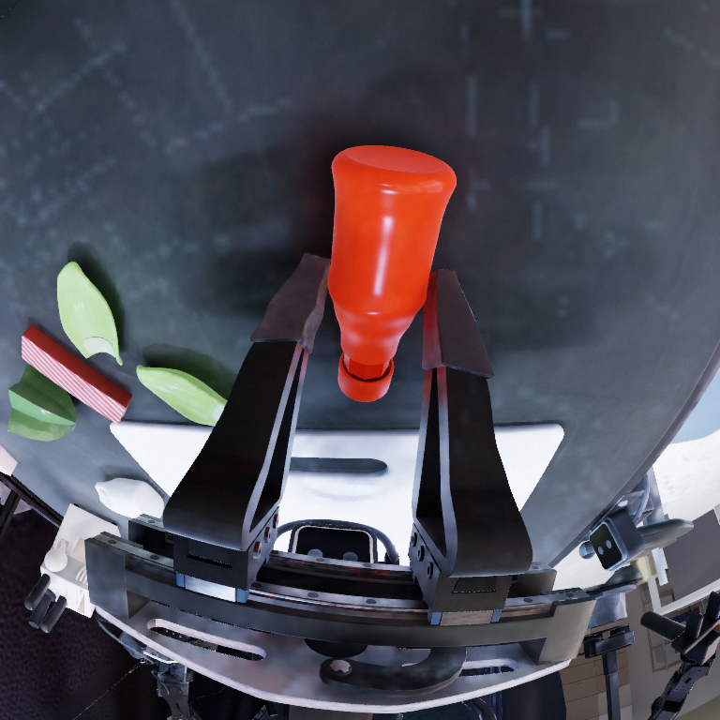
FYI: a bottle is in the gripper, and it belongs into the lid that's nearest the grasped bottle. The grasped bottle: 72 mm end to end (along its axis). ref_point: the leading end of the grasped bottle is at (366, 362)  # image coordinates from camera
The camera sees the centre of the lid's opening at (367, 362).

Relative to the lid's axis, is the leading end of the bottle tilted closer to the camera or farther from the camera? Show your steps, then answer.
Leading end at (366, 362)
50 mm back along its center line: (385, 234)
If it were straight, that would be at (387, 240)
The difference has a component of 5.6 px farther from the camera
At about 1.87 px/mm, that's 5.6 / 1.87 = 3.0 mm
Its tail end leans asin(3.0 / 50) = 3° that way, so its leading end points closer to the camera
Final answer: closer

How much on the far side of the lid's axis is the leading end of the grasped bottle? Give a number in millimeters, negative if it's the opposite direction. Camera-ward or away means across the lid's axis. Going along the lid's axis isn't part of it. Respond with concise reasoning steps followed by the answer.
Leading end at (366, 362), lid at (367, 362)
Gap along the axis ≈ 3.8 mm
Pushed straight in, it lands at (365, 369)
Its miss has a component of 7.6 px closer to the camera
Scale that way ≈ 2.11 px/mm
Offset = 7.6 / 2.11 = 3.6 mm
Final answer: -3.6

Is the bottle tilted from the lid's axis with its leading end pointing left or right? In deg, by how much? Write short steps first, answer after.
Leading end at (366, 362)
50 mm back along its center line: (385, 234)
If it were straight, that would be at (387, 240)
The difference has a component of 2.8 px left
At about 3.81 px/mm, that's 2.8 / 3.81 = 0.7 mm
Its tail end leans asin(0.7 / 50) = 1° that way, so its leading end points right
Final answer: right, 1°
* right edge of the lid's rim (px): (390, 366)
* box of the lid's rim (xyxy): [343, 344, 390, 381]
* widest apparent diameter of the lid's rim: 47 px
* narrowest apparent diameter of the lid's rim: 36 px
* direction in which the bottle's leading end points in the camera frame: [-0.09, 0.69, 0.72]
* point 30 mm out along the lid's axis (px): (377, 300)
